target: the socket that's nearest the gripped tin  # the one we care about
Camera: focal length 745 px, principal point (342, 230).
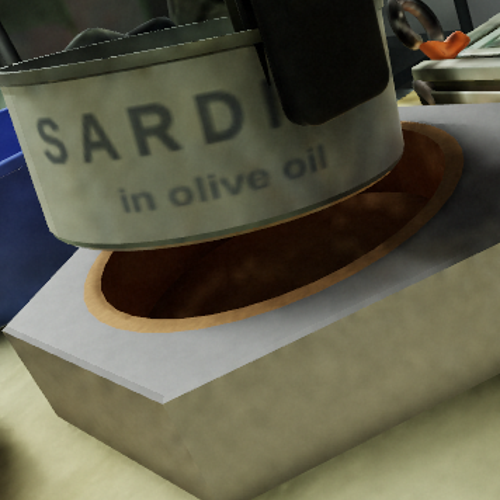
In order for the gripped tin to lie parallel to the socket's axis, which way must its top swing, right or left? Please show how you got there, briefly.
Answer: Bottom at (231, 183)
30 mm back along its center line: (200, 53)
If it were straight, that would be at (178, 60)
The difference has a component of 22.9 px right
At about 4.64 px/mm, that's 22.9 / 4.64 = 4.9 mm
Its top leans asin(4.9 / 30) = 9° that way, so its bottom points left
=> left

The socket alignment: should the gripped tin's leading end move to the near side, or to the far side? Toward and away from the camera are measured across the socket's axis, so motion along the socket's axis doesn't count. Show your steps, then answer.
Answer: Bottom at (231, 183), socket at (270, 208)
Gap along the axis ≈ 7.8 mm
Pushed straight in, it lands at (244, 212)
Its miss has a component of 6.5 px to the far side
Scale that way ≈ 1.57 px/mm
Offset = 6.5 / 1.57 = 4.1 mm
=> near side

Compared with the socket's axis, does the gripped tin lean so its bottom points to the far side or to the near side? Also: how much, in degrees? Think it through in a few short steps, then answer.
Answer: If it were straight, the gripped tin would be seen about 71° from end-on
It's seen about 76° from end-on
Its top leans 76 - 71 = 5° to the far side, so its bottom points to the near side
=> 5° to the near side

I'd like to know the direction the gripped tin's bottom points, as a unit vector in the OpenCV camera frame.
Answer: [0.18, 0.93, 0.33]
